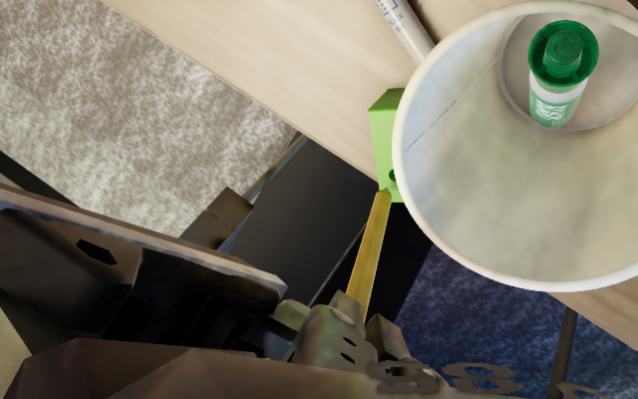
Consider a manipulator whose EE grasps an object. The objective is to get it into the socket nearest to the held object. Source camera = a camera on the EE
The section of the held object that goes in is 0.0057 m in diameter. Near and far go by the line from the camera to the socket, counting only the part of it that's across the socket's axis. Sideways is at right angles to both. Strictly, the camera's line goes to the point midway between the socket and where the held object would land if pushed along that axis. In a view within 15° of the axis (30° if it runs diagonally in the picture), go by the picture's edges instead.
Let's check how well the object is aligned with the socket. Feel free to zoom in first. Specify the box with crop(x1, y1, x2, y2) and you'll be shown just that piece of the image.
crop(320, 140, 420, 240)
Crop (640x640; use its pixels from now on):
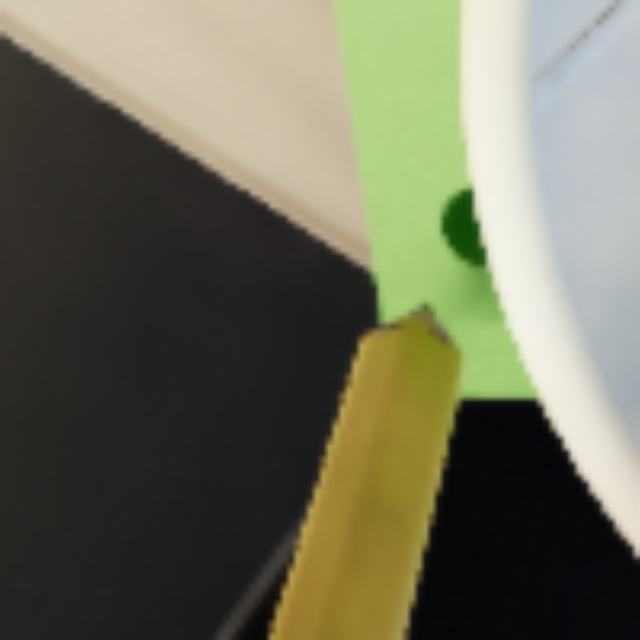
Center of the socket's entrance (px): (484, 228)
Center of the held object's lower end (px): (426, 307)
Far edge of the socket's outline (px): (461, 260)
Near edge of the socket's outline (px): (507, 195)
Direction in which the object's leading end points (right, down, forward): [0.16, -0.29, 0.94]
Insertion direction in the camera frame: [0.38, -0.44, 0.81]
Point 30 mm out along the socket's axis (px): (346, 420)
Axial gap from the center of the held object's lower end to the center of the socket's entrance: 0.9 mm
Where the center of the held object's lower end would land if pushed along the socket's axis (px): (430, 301)
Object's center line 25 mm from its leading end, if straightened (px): (310, 468)
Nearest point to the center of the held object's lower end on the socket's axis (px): (480, 233)

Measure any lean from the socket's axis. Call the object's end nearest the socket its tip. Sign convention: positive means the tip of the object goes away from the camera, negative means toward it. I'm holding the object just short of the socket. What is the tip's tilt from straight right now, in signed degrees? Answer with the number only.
16.2

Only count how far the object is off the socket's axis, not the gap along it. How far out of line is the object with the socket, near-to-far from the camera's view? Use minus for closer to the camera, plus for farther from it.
+7.4 mm

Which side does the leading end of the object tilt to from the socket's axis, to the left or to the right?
Left

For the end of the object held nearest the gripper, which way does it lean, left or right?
right
